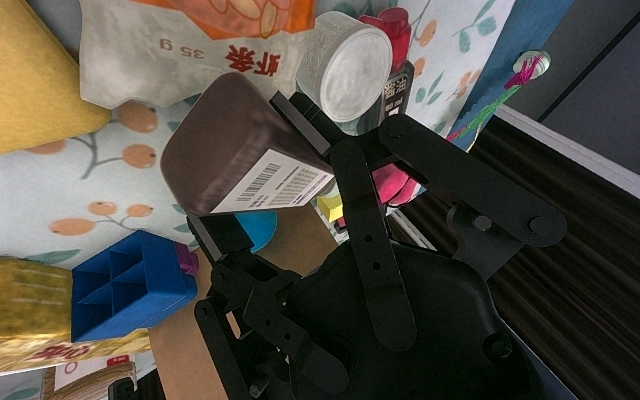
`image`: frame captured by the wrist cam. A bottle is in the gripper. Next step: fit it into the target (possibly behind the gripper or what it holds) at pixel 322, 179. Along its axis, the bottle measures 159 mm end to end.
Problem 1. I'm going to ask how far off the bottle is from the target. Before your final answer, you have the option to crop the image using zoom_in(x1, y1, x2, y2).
zoom_in(190, 120, 360, 290)
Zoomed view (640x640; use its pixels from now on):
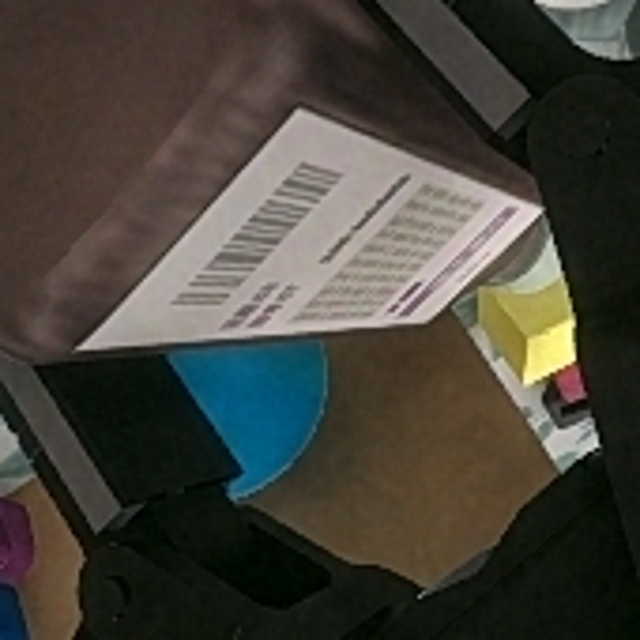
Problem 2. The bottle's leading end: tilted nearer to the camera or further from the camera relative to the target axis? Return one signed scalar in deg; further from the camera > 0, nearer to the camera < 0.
19
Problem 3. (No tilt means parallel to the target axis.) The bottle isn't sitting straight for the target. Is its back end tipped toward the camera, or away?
Toward
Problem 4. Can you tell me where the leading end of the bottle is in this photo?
(491, 221)
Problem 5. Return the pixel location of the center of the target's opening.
(499, 225)
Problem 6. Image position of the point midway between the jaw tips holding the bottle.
(195, 141)
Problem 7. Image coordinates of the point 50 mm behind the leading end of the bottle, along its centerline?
(427, 200)
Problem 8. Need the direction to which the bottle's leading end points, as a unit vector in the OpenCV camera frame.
[0.31, 0.01, 0.95]
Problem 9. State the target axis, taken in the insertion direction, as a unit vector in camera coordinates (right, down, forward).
[0.59, 0.10, 0.80]
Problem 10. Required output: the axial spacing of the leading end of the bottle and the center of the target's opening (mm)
8.7 mm
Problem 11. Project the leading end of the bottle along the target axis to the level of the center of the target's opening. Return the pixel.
(507, 227)
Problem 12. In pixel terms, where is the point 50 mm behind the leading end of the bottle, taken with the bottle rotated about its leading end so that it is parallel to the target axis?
(373, 184)
